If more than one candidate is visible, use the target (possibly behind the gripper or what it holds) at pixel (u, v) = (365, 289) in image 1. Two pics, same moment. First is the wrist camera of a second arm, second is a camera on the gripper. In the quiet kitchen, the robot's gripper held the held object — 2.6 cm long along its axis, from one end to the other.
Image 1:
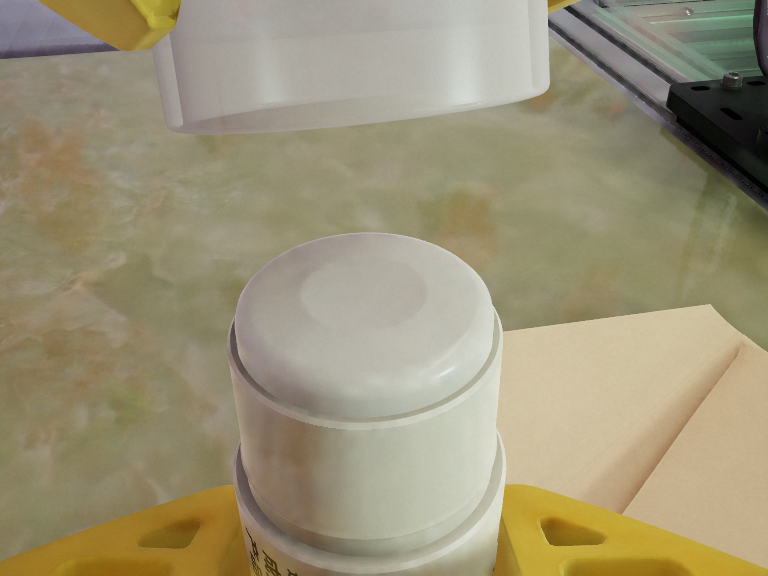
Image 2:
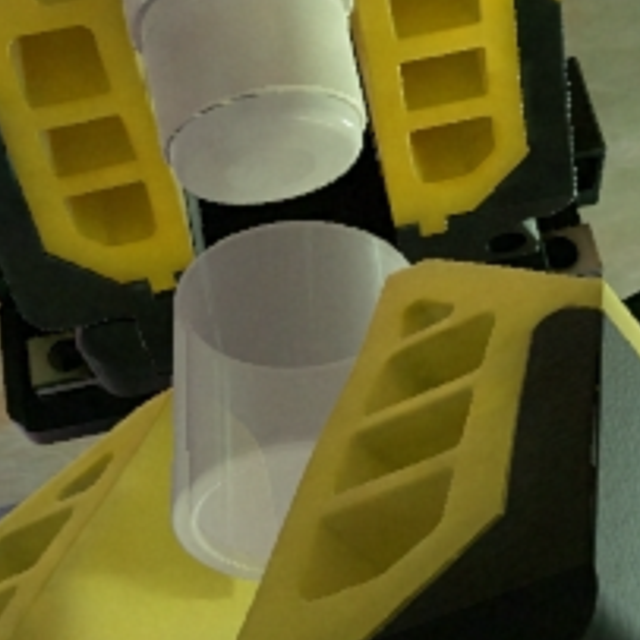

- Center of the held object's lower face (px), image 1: (358, 108)
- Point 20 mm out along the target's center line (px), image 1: (362, 37)
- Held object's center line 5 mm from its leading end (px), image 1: (350, 31)
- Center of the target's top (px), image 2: (272, 169)
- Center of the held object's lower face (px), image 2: (297, 300)
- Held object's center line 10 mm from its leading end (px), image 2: (302, 379)
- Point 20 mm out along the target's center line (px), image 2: (309, 341)
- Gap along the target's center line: 15 mm
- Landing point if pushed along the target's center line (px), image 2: (269, 170)
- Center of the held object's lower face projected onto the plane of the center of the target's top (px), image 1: (361, 290)

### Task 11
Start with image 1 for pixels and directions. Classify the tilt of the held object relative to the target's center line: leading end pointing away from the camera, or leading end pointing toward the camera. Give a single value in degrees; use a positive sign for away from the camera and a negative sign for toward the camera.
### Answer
-19

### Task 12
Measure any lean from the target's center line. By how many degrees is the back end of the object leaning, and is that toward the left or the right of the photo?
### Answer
5°, toward the left.

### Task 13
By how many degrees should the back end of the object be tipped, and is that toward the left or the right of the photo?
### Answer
5°, toward the right.

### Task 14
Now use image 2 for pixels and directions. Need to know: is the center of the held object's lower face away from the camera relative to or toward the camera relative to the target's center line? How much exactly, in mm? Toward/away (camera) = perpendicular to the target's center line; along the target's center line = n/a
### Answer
0 mm
